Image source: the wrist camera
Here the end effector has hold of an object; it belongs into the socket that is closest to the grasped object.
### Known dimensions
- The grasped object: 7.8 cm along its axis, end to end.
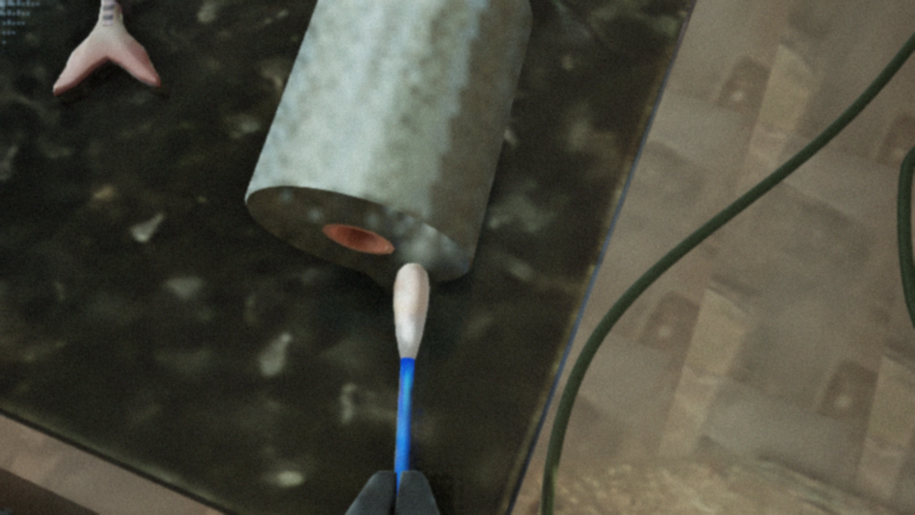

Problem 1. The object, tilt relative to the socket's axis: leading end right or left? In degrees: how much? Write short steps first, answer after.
Leading end at (413, 264)
30 mm back along its center line: (403, 445)
If it were straight, that would be at (363, 441)
The difference has a component of 38.1 px right
At about 6.45 px/mm, that's 38.1 / 6.45 = 5.9 mm
Its rear end leans asin(5.9 / 30) = 11° that way, so its leading end points left
Final answer: 11° left
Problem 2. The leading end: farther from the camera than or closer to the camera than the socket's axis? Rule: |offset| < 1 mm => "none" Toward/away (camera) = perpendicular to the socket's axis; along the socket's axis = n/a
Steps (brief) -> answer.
Leading end at (413, 264), socket at (358, 239)
Gap along the axis ≈ 0.7 mm
Pushed straight in, it lands at (414, 260)
Its miss has a component of 4.3 px farther from the camera
Scale that way ≈ 1.79 px/mm
Offset = 4.3 / 1.79 = 2.4 mm
Final answer: farther
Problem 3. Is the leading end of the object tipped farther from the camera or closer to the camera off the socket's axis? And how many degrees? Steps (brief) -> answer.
If it were straight, the object would be seen about 73° from end-on
It's seen about 67° from end-on
Its rear end leans 73 - 67 = 6° closer to the camera, so its leading end points farther from the camera
Final answer: 6° farther
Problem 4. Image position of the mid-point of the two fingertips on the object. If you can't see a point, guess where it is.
(398, 504)
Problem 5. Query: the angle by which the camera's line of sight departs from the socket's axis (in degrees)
72
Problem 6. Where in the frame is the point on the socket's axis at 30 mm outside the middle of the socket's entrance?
(302, 419)
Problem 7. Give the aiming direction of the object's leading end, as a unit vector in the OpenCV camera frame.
[0.02, -0.92, 0.40]
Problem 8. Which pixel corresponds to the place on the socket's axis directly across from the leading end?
(357, 243)
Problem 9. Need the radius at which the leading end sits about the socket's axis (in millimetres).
10.2
